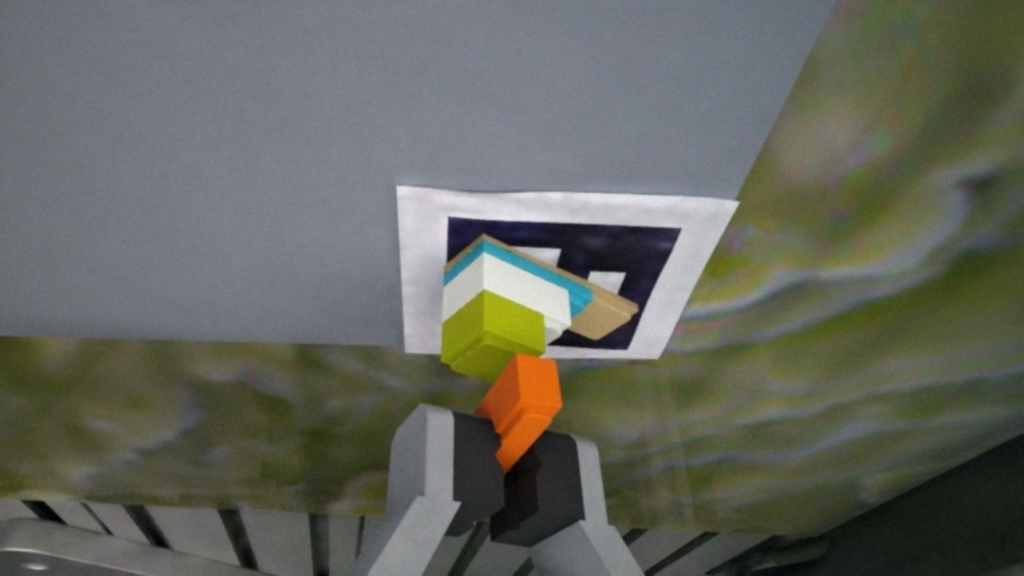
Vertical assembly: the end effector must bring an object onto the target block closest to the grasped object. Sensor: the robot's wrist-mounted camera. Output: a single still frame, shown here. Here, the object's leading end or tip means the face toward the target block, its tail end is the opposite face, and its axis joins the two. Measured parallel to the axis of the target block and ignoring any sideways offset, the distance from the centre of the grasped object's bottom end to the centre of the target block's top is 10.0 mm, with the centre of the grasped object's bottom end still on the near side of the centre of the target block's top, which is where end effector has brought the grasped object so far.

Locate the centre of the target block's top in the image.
[492, 365]
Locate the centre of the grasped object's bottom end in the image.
[501, 402]
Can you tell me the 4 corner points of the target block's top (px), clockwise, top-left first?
[445, 369], [485, 340], [540, 361], [499, 387]
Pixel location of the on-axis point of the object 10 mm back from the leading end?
[505, 449]
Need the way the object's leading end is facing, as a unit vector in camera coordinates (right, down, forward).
[-0.07, -0.75, 0.65]
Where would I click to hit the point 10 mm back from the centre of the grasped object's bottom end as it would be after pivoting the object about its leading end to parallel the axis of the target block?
[502, 451]
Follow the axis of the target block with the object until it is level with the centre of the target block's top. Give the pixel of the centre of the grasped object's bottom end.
[501, 357]
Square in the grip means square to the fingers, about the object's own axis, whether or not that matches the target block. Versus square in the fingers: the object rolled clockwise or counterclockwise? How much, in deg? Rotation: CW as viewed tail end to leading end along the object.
counterclockwise, 6°
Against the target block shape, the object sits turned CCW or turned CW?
CCW
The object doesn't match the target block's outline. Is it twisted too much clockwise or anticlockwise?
anticlockwise
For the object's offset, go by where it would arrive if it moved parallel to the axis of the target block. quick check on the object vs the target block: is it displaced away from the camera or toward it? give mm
toward the camera, 3 mm
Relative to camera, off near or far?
Near
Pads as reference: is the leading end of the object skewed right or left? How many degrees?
0°
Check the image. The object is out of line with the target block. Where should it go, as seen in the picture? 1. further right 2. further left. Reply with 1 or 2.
2
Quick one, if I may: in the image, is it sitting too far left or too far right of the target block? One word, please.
right
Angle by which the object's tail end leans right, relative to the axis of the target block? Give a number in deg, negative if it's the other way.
3
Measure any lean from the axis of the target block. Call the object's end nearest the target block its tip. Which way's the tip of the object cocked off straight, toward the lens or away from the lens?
Away
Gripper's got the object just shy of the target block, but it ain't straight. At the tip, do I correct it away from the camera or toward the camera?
Toward
